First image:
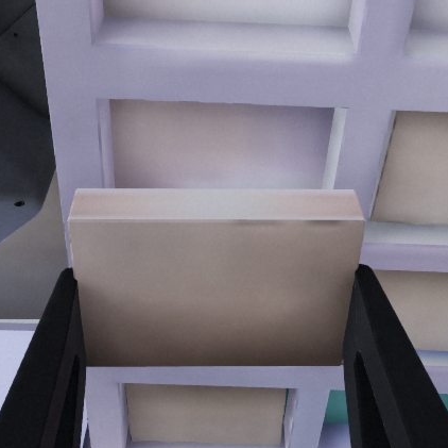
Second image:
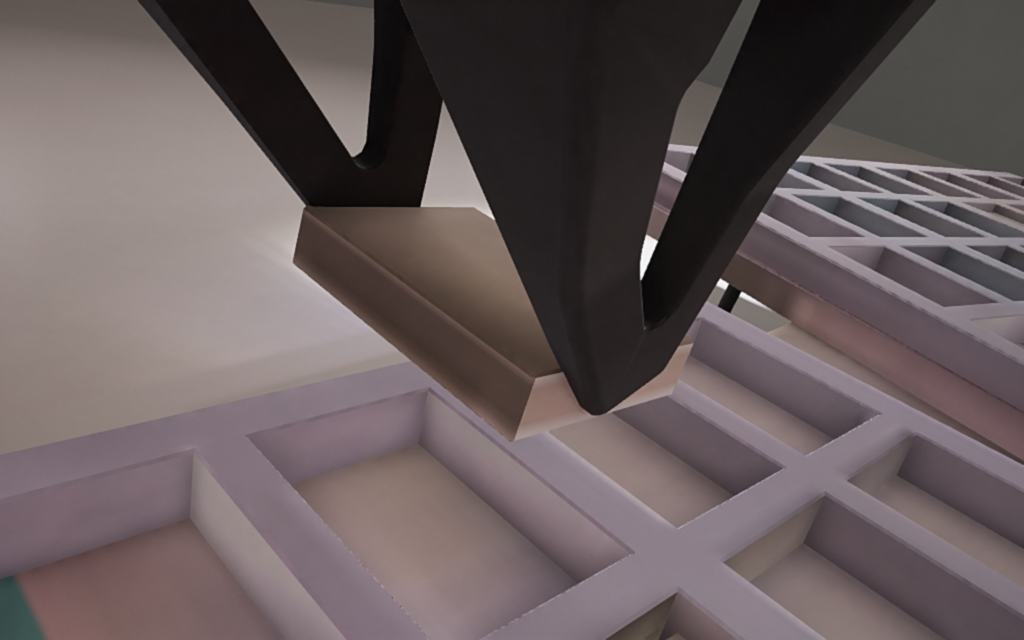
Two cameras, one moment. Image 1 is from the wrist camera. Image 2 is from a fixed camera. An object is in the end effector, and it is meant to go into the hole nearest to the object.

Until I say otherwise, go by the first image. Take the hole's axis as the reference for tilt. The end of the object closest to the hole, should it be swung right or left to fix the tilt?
It should be swung right.
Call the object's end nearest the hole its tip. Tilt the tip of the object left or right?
Right
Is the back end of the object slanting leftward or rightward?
It slants rightward.
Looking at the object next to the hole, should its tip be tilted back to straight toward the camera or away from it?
Its tip should be tilted back toward the camera.
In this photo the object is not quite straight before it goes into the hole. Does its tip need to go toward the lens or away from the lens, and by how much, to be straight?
Toward the lens, 4.3°
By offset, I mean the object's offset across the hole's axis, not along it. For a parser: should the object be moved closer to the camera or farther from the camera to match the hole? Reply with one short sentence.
It should be moved farther from the camera.
